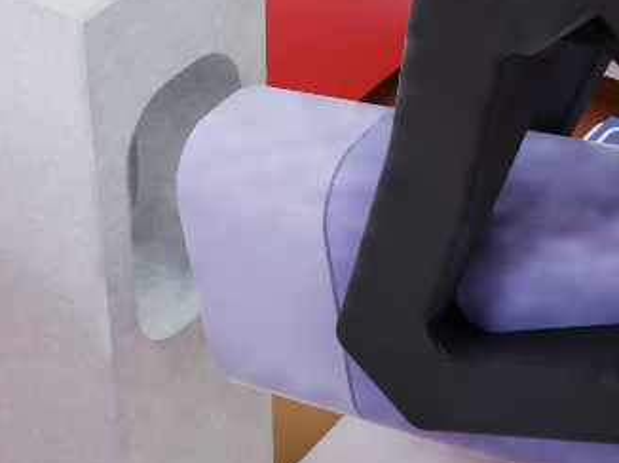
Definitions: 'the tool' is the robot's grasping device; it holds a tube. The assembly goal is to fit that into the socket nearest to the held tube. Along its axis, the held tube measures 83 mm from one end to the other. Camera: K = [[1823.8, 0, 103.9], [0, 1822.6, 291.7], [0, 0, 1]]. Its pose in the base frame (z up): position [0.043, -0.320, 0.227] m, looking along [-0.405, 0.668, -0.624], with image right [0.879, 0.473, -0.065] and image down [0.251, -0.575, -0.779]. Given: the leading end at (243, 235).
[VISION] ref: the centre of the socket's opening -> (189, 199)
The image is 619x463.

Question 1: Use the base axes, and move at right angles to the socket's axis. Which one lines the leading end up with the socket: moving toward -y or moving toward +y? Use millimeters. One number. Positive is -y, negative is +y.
-3.2
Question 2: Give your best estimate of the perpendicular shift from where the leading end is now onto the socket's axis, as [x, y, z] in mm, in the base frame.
[0.6, 3.2, -1.0]
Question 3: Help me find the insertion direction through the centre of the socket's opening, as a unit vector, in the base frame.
[-0.98, 0.20, 0.00]
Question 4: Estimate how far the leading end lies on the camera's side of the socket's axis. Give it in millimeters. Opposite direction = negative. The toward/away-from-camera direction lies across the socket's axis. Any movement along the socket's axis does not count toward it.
3.1
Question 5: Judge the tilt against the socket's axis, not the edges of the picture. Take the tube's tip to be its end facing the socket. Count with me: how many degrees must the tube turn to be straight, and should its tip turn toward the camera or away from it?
6.1 degrees, toward the camera.
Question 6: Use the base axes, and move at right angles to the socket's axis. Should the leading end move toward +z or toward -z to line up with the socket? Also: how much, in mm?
-z, 1.0 mm
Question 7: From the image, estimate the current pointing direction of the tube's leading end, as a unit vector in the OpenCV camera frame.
[-0.76, -0.21, 0.62]
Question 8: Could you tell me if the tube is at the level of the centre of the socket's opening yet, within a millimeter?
No
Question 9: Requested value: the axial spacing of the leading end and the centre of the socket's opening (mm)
10.5 mm
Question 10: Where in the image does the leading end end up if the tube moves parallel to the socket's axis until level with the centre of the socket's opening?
(172, 206)
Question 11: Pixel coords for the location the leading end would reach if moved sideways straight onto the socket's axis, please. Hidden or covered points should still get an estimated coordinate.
(259, 229)
